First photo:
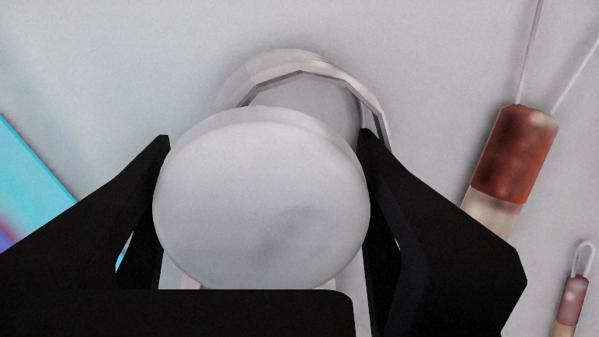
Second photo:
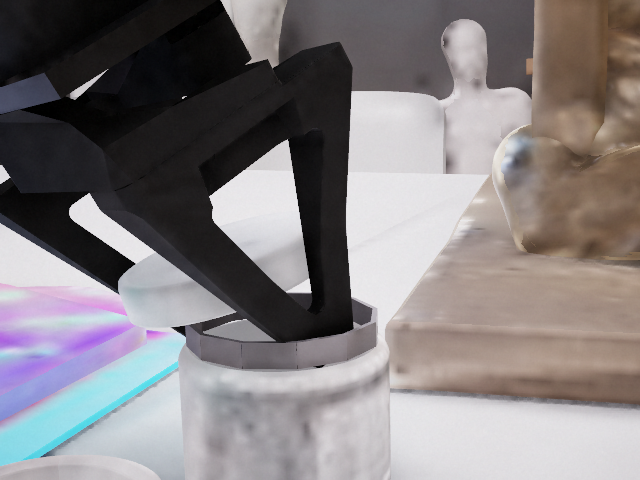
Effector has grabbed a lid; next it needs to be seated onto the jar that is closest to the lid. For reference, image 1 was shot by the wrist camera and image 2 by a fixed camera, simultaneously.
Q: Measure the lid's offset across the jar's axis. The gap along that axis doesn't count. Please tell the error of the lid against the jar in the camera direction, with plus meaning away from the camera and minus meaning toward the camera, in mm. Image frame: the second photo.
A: +7.5 mm
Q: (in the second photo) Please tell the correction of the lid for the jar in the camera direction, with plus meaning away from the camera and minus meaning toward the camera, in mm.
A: -7.5 mm
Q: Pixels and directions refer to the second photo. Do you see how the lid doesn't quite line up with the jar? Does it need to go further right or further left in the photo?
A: It needs to go further right.
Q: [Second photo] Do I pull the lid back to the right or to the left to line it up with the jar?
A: right
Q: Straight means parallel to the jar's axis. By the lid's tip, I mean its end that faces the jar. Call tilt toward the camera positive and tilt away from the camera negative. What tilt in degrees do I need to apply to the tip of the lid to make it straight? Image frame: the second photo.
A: +3°
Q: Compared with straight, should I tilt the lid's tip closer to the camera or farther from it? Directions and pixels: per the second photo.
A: Closer to the camera.
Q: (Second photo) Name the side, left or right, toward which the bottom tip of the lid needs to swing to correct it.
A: left
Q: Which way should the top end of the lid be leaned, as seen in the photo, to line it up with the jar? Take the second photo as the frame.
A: Right
